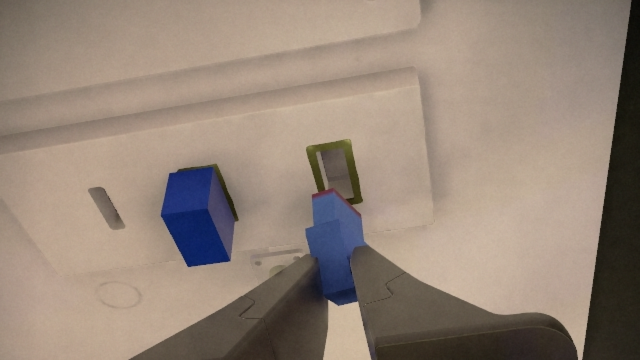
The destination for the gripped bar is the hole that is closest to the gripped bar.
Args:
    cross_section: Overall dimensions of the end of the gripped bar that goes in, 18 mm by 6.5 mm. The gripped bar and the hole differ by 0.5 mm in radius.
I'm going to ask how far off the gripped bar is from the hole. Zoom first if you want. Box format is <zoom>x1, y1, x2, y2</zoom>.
<zoom>220, 120, 460, 360</zoom>
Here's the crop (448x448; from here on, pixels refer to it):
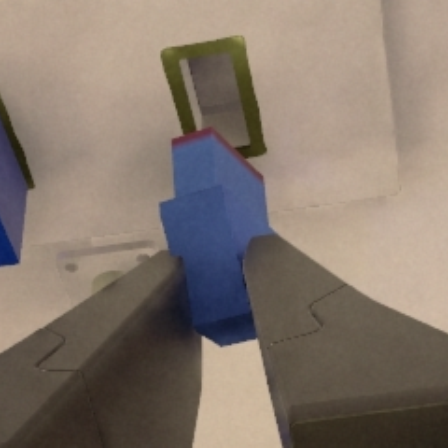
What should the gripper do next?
Swing the gripped bar's rear end 2° to the left and 16° toward the viewer, pivoting on its leading end. Turn it 17° clockwise, as seen from its rear end. Shift the gripped bar 5.8 mm toward the viewer. Then push it straight in.
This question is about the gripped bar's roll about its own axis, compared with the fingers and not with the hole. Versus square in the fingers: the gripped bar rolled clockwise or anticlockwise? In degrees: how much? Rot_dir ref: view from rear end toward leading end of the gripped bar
16° anticlockwise
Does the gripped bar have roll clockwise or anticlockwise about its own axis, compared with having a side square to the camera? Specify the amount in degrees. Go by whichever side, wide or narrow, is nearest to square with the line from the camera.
23° anticlockwise
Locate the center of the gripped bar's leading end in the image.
x=218, y=158
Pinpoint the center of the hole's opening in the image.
x=215, y=105
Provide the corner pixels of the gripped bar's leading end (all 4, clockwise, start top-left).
x=170, y=139, x=211, y=126, x=264, y=176, x=225, y=188
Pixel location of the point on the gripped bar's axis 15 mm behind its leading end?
x=228, y=253
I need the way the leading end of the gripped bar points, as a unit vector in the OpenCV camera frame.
[-0.07, -0.86, 0.51]
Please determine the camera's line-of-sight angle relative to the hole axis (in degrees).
43
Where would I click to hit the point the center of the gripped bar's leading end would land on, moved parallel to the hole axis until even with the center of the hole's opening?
x=217, y=134
